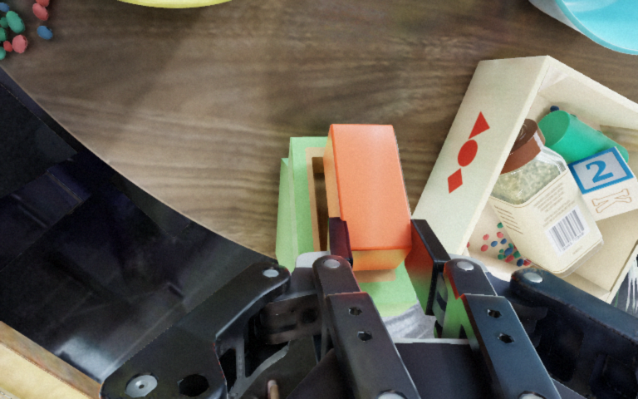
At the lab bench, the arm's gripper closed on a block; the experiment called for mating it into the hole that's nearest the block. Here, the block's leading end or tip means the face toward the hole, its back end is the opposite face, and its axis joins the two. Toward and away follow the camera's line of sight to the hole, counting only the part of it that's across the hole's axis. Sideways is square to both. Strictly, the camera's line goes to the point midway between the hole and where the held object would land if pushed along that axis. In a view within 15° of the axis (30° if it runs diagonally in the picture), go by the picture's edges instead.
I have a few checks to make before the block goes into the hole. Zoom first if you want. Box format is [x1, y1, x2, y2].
[290, 90, 510, 310]
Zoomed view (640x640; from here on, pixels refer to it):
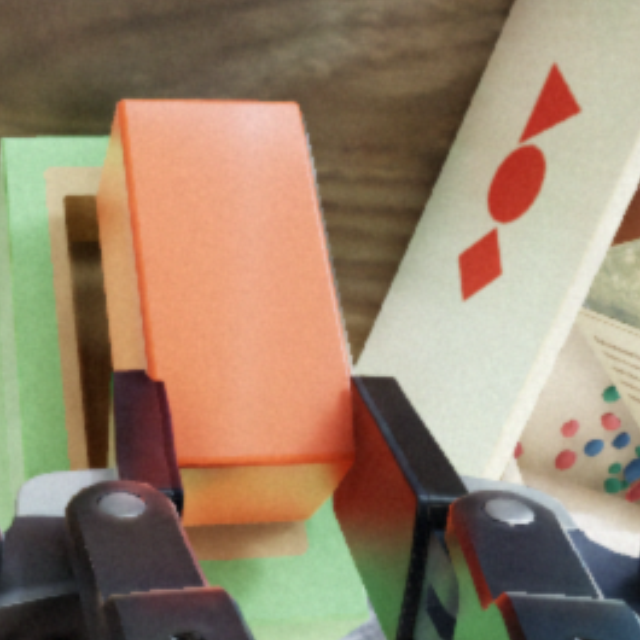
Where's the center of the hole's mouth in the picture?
(168, 348)
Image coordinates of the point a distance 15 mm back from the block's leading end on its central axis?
(218, 311)
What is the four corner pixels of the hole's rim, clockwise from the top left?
(62, 195), (231, 192), (285, 519), (94, 529)
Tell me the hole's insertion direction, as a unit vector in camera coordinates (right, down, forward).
[-0.11, 0.44, 0.89]
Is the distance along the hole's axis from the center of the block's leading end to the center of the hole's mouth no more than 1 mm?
Yes
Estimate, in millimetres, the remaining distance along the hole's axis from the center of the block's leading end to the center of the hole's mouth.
0.8 mm
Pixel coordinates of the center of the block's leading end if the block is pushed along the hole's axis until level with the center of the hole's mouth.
(195, 352)
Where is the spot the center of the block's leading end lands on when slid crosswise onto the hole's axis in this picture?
(168, 346)
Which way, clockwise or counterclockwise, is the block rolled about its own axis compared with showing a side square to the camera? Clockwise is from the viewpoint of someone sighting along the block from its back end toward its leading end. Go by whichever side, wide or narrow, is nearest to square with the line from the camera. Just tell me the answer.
Counterclockwise
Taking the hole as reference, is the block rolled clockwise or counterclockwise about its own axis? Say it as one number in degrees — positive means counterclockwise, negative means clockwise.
0
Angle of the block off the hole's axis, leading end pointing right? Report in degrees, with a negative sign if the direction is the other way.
-1
